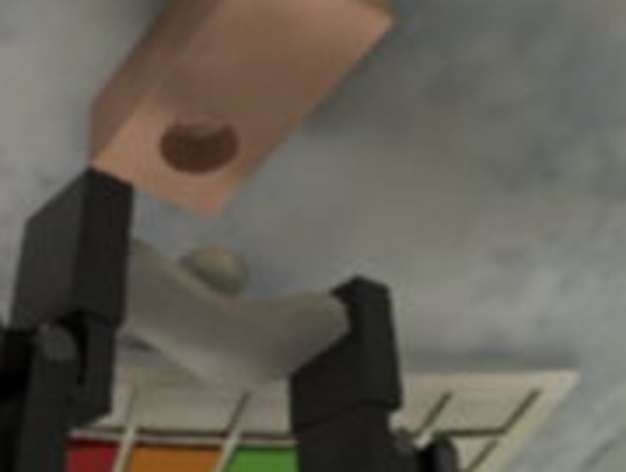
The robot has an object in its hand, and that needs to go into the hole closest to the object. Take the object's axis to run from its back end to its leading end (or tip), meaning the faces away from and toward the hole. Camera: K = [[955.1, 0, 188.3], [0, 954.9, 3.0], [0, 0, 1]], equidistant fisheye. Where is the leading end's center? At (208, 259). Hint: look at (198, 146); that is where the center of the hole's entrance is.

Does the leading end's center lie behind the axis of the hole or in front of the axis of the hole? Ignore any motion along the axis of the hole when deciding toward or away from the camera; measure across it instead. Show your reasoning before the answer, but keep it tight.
Leading end at (208, 259), hole at (198, 146)
Gap along the axis ≈ 22.8 mm
Pushed straight in, it lands at (198, 161)
Its miss has a component of 15.1 px away from the viewer
Scale that way ≈ 4.01 px/mm
Offset = 15.1 / 4.01 = 3.8 mm
Final answer: Behind
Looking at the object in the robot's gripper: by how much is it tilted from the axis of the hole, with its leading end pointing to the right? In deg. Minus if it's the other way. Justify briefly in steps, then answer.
Leading end at (208, 259)
10 mm back along its center line: (213, 309)
If it were straight, that would be at (213, 309)
The difference has a component of 0.6 px to the right
At about 6.5 px/mm, that's 0.6 / 6.5 = 0.1 mm
Its back end leans asin(0.1 / 10) = 1° that way, so its leading end points to the left
Final answer: -1
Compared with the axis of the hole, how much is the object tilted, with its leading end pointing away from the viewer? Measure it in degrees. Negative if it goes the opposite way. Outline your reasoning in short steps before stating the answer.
Leading end at (208, 259)
10 mm back along its center line: (213, 309)
If it were straight, that would be at (213, 309)
The difference has a component of 0.3 px away from the viewer
At about 3.75 px/mm, that's 0.3 / 3.75 = 0.1 mm
Its back end leans asin(0.1 / 10) = 1° that way, so its leading end points toward the viewer
Final answer: -1
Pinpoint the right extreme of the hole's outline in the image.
(238, 142)
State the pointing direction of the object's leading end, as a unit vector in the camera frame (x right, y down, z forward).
[-0.07, -0.58, 0.81]
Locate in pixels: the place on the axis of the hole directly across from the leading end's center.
(208, 245)
